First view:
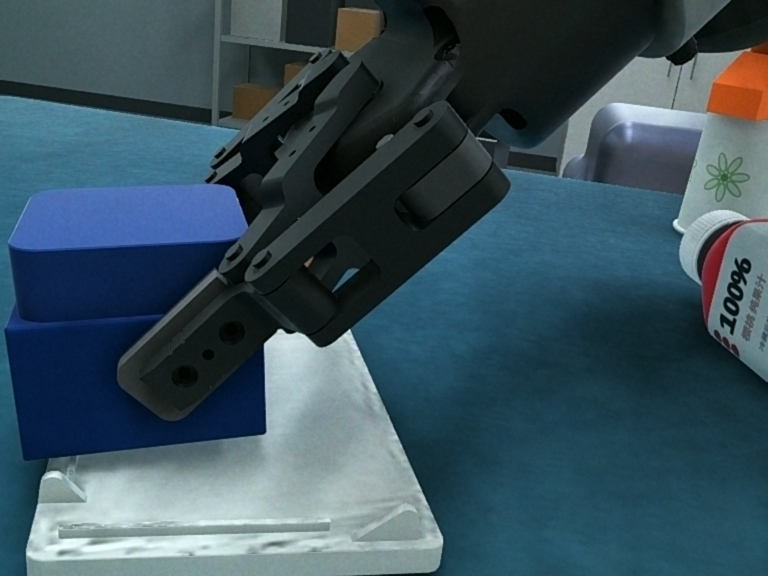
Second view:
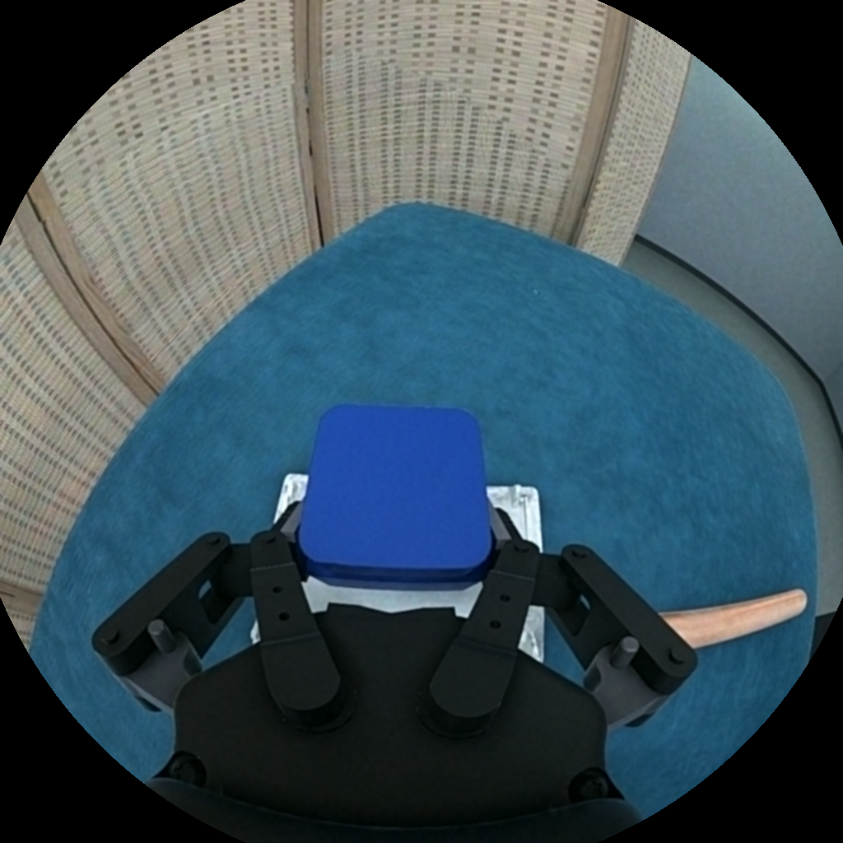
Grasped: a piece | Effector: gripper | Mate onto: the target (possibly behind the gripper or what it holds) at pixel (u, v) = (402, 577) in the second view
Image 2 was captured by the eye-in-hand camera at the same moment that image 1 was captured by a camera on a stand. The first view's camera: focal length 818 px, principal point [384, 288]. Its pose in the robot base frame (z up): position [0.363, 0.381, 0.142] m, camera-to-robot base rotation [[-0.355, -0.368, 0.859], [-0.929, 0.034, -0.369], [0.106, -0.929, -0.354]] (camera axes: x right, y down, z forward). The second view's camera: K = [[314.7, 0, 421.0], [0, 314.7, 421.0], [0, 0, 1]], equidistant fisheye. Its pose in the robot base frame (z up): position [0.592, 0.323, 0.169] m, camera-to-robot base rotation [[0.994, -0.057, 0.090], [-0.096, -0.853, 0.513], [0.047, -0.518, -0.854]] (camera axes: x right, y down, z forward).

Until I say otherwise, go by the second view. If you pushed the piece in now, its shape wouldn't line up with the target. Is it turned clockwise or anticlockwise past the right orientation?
It's turned anticlockwise past it.
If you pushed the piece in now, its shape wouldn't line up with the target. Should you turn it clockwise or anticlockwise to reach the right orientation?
Turn it clockwise.
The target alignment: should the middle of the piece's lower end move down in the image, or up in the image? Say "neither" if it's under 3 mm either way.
Down
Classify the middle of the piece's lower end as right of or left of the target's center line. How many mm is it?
Left, 2 mm
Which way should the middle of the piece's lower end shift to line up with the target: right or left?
Right
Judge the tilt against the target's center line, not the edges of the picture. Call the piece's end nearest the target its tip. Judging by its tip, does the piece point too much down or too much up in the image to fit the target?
down
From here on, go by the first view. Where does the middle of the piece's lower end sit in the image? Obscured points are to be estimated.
[149, 392]
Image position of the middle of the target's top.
[229, 405]
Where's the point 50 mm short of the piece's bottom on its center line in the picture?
[136, 236]
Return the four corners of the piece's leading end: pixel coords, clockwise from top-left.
[49, 356], [243, 340], [267, 435], [22, 462]
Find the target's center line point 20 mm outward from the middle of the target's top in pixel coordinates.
[232, 348]
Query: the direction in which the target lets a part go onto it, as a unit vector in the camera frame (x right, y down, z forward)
[-0.11, 0.93, 0.35]
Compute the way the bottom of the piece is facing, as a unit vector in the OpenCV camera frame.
[-0.03, 0.93, 0.36]
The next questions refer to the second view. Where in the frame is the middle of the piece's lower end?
[397, 526]
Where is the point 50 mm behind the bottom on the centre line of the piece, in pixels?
[396, 485]
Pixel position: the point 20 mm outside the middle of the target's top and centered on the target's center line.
[401, 575]
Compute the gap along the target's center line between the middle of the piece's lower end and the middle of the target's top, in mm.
7 mm
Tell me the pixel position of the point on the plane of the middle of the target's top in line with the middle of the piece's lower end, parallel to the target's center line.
[398, 529]
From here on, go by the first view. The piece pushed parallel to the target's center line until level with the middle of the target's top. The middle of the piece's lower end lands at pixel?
[149, 412]
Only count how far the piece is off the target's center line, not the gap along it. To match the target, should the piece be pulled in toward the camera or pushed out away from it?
Pushed out
